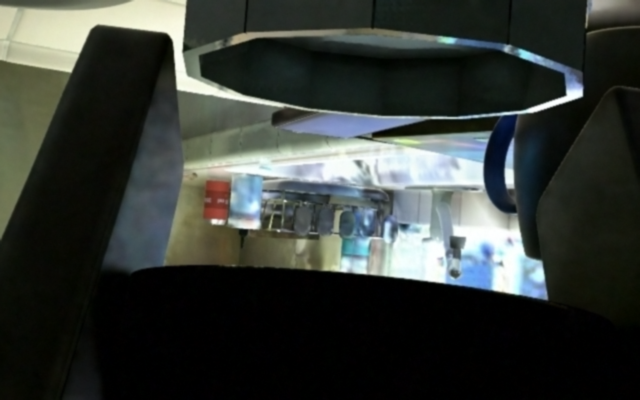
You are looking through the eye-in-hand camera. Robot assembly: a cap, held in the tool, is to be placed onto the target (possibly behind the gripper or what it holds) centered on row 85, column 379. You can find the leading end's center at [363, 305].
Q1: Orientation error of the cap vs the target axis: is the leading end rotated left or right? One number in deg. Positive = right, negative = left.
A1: 1

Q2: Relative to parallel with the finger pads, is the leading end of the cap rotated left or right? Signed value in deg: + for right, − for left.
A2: 0

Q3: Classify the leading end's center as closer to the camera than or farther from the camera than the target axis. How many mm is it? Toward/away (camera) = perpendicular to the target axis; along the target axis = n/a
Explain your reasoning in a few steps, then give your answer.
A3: Leading end at [363, 305], target at [379, 85]
Gap along the axis ≈ 21.3 mm
Pushed straight on, it lands at [380, 84]
Its miss has a component of 1.1 px closer to the camera
Scale that way ≈ 2.14 px/mm
Offset = 1.1 / 2.14 = 0.5 mm
=> 0.5 mm closer

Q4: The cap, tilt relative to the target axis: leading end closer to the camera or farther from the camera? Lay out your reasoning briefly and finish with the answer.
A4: If it were straight, the cap would be seen about 97° from end-on
It's seen about 85° from end-on
Its back end leans 97 - 85 = 12° closer to the camera, so its leading end points farther from the camera
=> Farther
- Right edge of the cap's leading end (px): [600, 330]
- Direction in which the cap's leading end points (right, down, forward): [0.11, -0.96, 0.24]
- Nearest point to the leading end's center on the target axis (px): [363, 305]
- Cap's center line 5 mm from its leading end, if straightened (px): [360, 358]
